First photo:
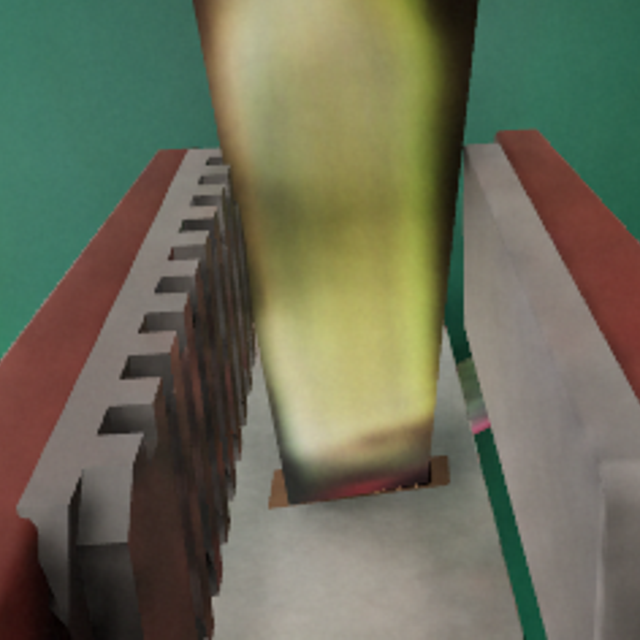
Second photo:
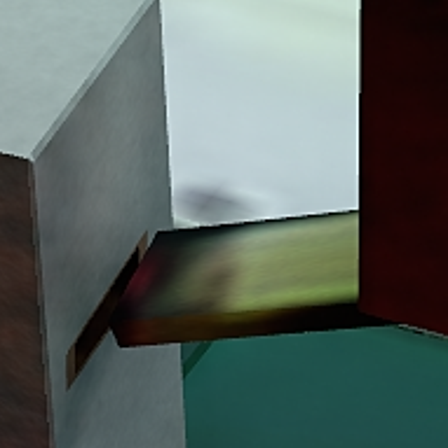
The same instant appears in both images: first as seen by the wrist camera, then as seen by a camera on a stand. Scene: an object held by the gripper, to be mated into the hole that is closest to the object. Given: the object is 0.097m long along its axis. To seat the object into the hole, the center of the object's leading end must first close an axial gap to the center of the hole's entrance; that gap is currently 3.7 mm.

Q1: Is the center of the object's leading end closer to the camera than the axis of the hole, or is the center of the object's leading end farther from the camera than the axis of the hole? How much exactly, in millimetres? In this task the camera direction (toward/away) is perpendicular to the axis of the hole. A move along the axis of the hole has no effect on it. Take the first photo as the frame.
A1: closer, 4 mm
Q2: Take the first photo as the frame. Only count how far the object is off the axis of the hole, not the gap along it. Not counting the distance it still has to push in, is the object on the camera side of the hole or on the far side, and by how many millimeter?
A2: On the camera side, 4 mm.
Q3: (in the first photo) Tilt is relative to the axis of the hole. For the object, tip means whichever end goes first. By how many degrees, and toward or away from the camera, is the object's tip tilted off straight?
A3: 21 degrees, away from the camera.
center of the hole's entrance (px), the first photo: (361, 481)
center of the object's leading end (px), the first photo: (359, 481)
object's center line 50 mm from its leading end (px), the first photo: (343, 225)
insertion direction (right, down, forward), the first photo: [0.04, 0.93, 0.36]
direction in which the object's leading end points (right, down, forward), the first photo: [0.01, 0.74, 0.67]
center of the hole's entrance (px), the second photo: (107, 309)
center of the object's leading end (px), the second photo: (134, 289)
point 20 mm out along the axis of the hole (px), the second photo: (261, 345)
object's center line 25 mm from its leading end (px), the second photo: (313, 270)
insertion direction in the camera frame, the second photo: [-0.90, -0.21, 0.38]
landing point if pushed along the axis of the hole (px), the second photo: (106, 283)
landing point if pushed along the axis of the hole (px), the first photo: (360, 503)
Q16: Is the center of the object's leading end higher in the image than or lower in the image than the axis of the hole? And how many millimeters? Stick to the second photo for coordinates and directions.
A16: higher, 3 mm
